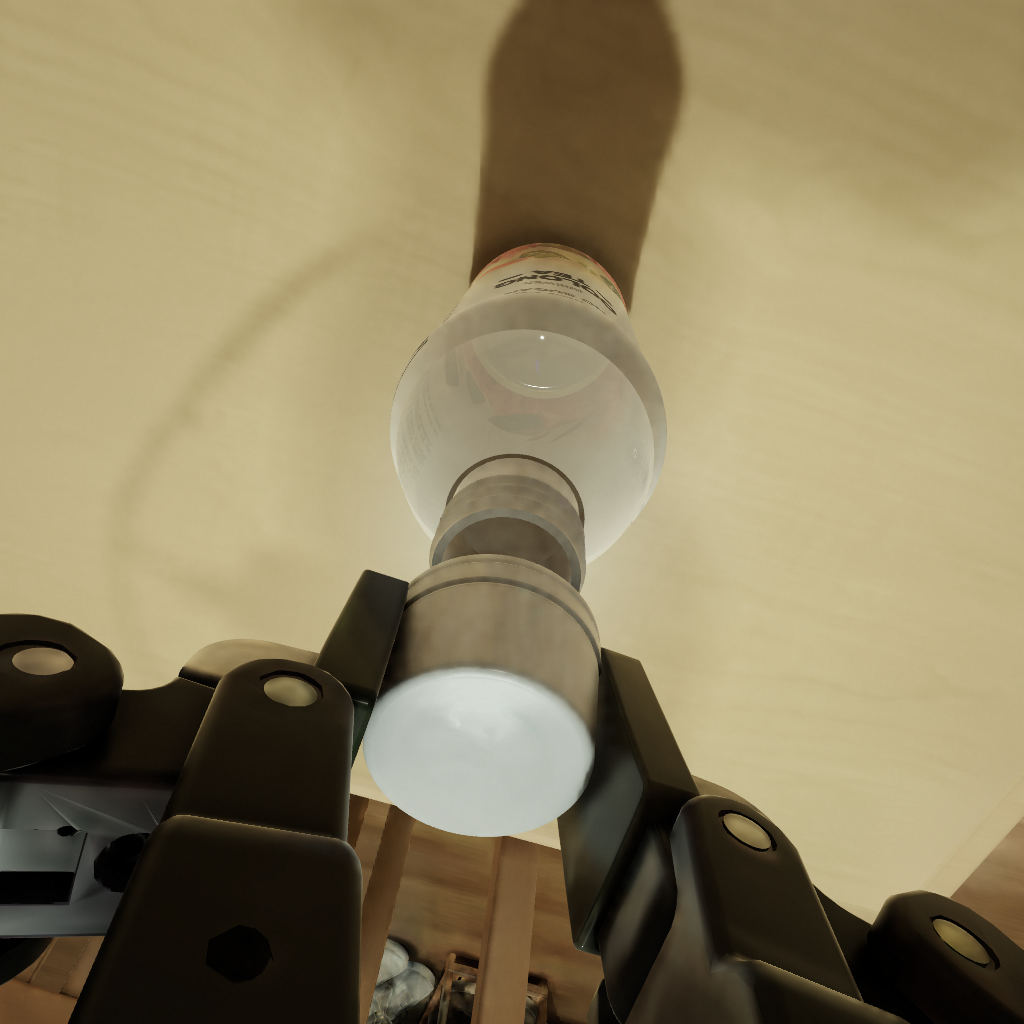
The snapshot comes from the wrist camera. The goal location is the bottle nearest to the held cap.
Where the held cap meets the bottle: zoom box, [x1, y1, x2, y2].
[290, 440, 700, 850]
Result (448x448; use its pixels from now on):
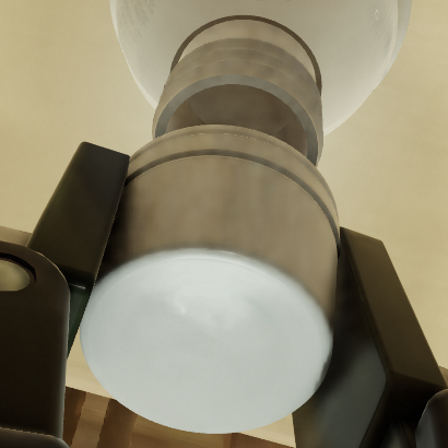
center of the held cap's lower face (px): (221, 223)
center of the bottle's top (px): (235, 148)
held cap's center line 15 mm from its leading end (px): (211, 298)
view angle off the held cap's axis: 38°
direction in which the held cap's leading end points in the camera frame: [0.06, -0.45, 0.89]
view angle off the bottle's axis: 32°
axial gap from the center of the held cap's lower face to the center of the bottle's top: 12.4 mm
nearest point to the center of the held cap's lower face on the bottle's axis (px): (228, 195)
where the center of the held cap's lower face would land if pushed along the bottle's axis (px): (229, 175)

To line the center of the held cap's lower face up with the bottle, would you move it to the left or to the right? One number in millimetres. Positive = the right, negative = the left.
0.3

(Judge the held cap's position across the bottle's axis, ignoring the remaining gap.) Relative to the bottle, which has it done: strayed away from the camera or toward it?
away

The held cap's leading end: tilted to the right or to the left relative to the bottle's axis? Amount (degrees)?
1° left
